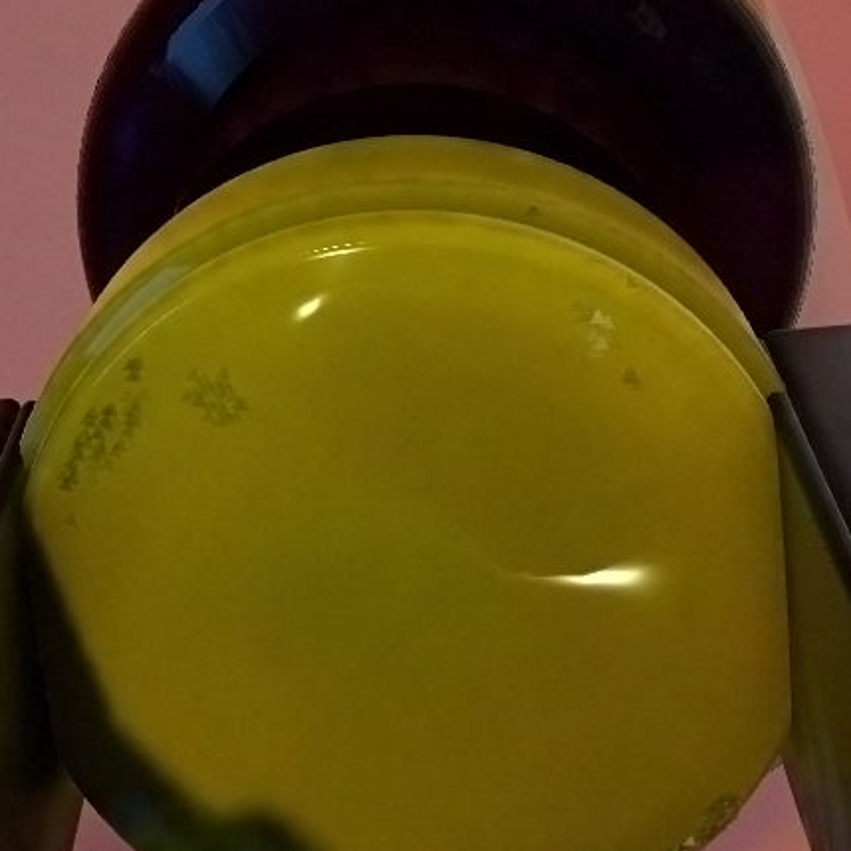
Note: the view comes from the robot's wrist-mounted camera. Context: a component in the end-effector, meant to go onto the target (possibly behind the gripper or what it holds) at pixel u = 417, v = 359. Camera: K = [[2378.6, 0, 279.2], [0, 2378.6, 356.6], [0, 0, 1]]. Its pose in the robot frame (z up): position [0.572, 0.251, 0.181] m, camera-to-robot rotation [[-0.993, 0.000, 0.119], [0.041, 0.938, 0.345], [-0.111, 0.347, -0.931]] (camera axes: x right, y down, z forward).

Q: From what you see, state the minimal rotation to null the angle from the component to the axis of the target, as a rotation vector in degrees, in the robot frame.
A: [-1, 3, 0]

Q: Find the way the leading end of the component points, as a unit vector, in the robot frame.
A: [0.05, 0.02, -1.00]

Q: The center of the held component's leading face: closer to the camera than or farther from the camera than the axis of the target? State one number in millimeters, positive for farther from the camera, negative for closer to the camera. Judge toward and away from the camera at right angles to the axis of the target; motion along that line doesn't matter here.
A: 5

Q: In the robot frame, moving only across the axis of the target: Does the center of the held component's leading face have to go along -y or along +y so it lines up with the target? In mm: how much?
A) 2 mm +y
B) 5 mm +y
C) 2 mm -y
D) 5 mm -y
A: D

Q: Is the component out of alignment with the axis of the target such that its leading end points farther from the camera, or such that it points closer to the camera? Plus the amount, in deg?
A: farther, 1°

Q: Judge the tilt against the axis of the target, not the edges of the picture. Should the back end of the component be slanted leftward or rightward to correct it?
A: It should be slanted leftward.

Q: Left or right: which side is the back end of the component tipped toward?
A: Right
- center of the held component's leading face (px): [413, 498]
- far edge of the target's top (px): [378, 613]
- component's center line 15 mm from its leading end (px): [411, 620]
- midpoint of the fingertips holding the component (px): [411, 537]
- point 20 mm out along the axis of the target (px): [393, 504]
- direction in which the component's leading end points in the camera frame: [0.06, -0.33, 0.94]
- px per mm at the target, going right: 17.9
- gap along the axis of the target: 8 mm
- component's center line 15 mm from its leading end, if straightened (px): [394, 625]
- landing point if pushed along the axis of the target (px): [421, 444]
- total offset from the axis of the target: 5 mm
